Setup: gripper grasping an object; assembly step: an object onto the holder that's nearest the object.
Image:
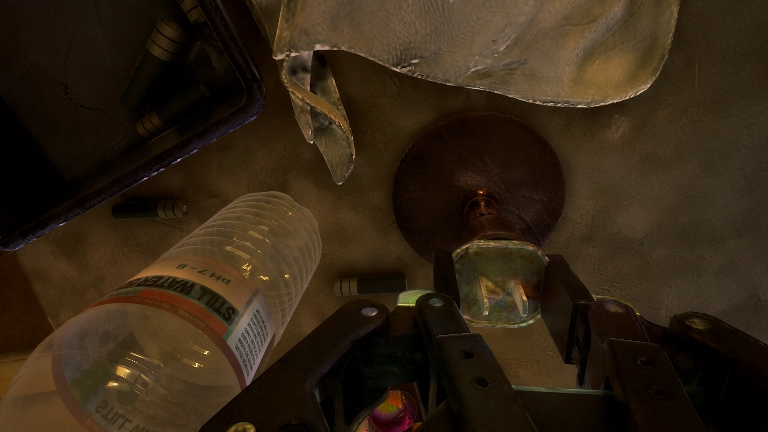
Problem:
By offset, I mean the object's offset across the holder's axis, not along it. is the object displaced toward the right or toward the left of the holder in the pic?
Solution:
toward the left
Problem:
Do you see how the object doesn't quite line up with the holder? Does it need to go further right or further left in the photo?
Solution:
It needs to go further right.
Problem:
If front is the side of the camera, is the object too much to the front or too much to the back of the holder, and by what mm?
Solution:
Too much to the back, 2 mm.
